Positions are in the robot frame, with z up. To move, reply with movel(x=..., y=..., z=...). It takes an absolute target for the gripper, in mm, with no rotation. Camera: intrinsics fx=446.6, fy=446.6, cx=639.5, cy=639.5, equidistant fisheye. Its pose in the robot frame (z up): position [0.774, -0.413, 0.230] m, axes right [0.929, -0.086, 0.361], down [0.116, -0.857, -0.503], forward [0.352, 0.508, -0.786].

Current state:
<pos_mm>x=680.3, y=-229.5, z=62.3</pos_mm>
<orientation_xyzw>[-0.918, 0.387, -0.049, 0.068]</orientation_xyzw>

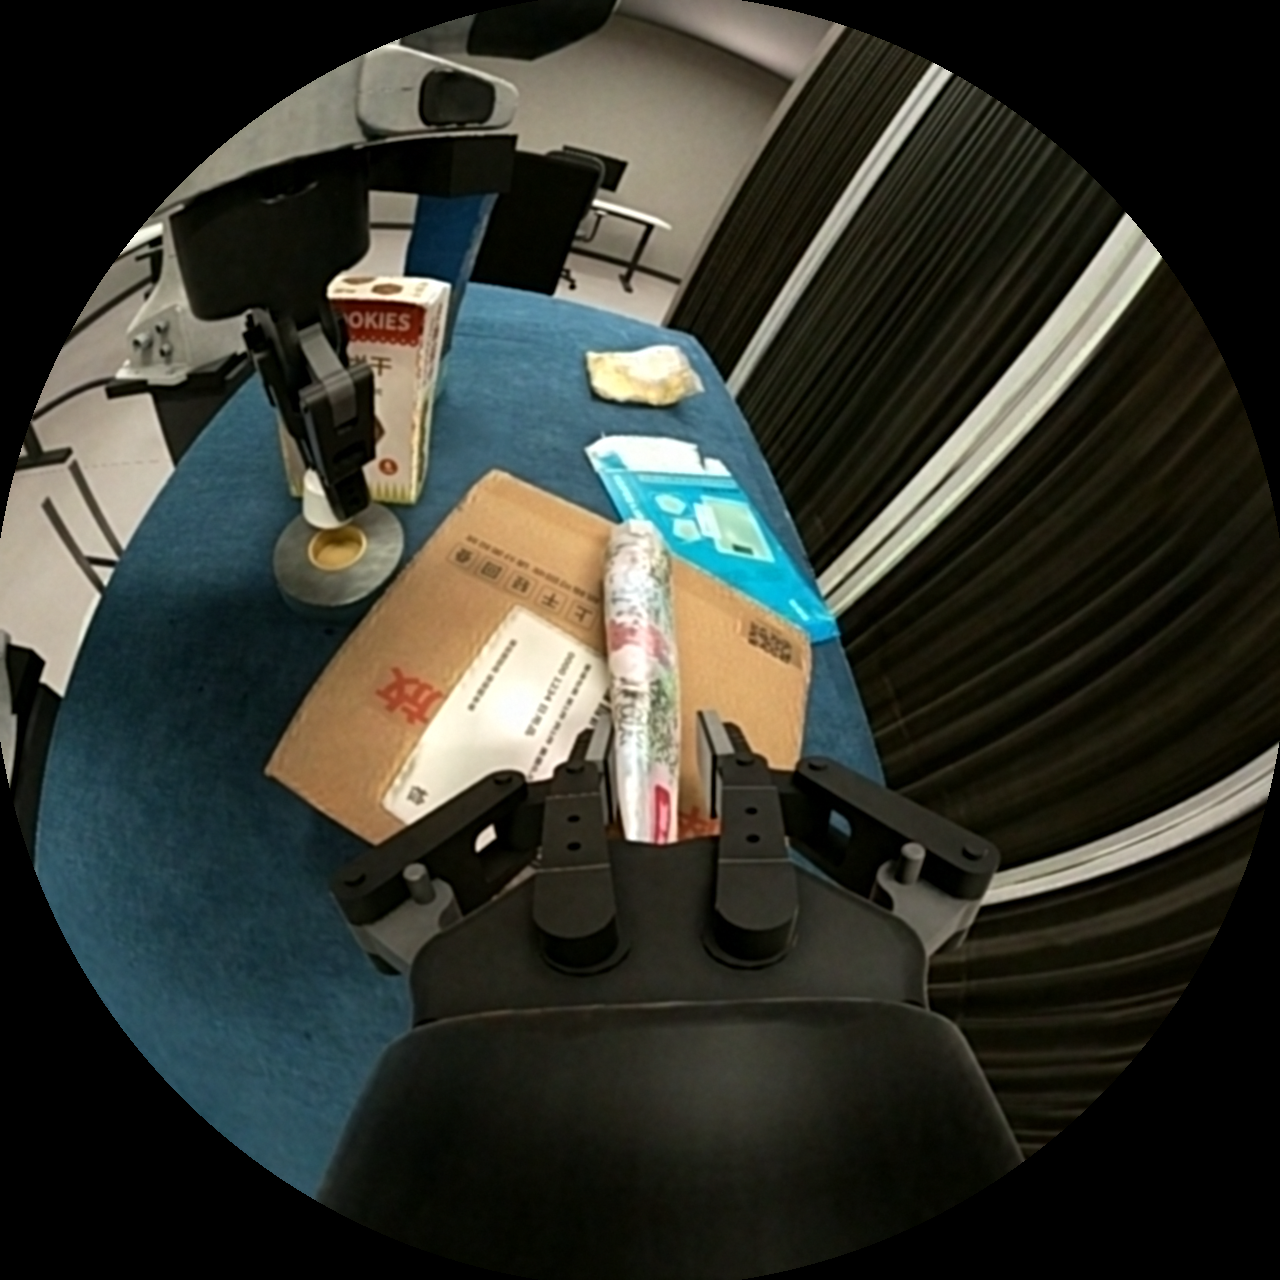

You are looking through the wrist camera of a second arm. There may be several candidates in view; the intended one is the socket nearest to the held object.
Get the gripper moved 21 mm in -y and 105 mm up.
movel(x=680.3, y=-250.5, z=167.3)
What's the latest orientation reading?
[-0.918, 0.387, -0.049, 0.068]
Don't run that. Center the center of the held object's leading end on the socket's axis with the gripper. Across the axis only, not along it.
movel(x=682.1, y=-231.3, z=62.3)
